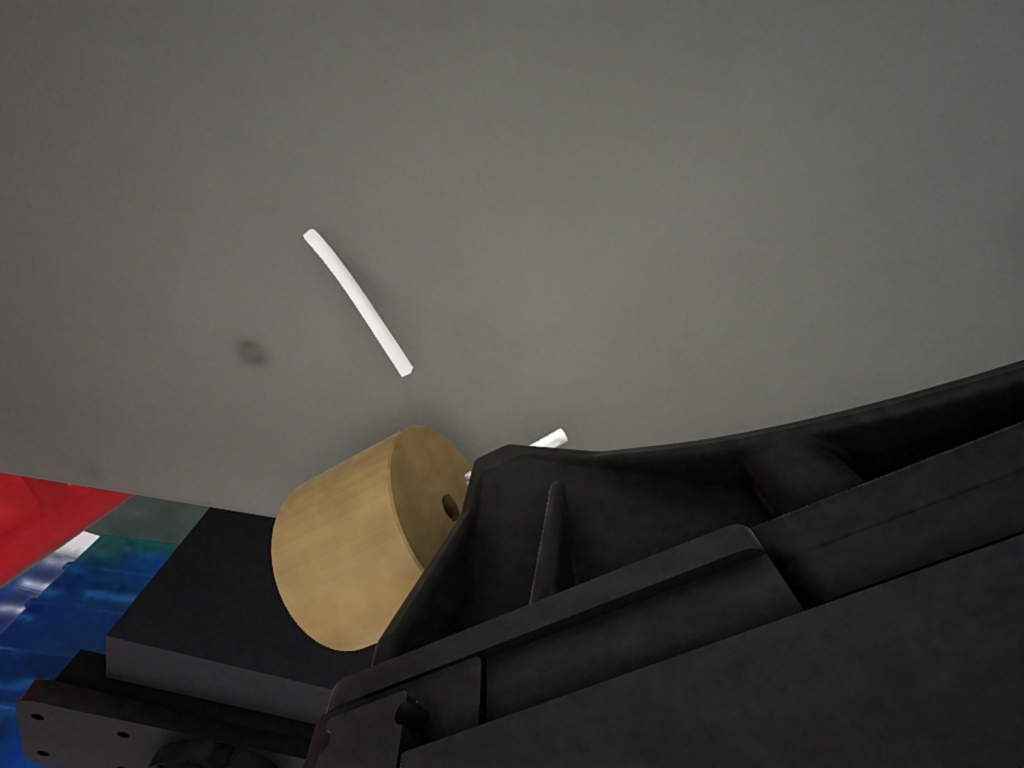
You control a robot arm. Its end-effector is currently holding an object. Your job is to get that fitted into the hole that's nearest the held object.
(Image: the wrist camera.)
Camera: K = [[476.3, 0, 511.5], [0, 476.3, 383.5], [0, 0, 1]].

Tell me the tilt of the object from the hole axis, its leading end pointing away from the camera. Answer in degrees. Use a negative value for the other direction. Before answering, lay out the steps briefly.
If it were straight, the object would be seen about 65° from end-on
It's seen about 67° from end-on
Its rear end leans 67 - 65 = 2° away from the camera, so its leading end points toward the camera
=> -2
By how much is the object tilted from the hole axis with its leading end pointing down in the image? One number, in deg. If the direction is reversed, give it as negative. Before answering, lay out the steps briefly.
Leading end at (467, 479)
30 mm back along its center line: (559, 437)
If it were straight, that would be at (557, 436)
The difference has a component of 1.4 px down in the image
At about 3.68 px/mm, that's 1.4 / 3.68 = 0.4 mm
Its rear end leans asin(0.4 / 30) = 1° that way, so its leading end points up in the image
=> -1
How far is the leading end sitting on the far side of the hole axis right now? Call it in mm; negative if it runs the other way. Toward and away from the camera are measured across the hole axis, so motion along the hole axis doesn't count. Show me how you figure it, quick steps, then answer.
Leading end at (467, 479), hole at (450, 507)
Gap along the axis ≈ 7.5 mm
Pushed straight in, it lands at (446, 490)
Its miss has a component of 2.9 px away from the camera
Scale that way ≈ 1.66 px/mm
Offset = 2.9 / 1.66 = 1.7 mm
=> 1.7
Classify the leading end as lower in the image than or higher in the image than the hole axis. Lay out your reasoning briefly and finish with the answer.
Leading end at (467, 479), hole at (450, 507)
Gap along the axis ≈ 7.5 mm
Pushed straight in, it lands at (446, 490)
Its miss has a component of 17.7 px up in the image
Scale that way ≈ 3.47 px/mm
Offset = 17.7 / 3.47 = 5.1 mm
=> higher
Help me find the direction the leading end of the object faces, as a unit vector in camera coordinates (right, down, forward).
[-0.87, 0.44, 0.23]
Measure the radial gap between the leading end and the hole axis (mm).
5.4
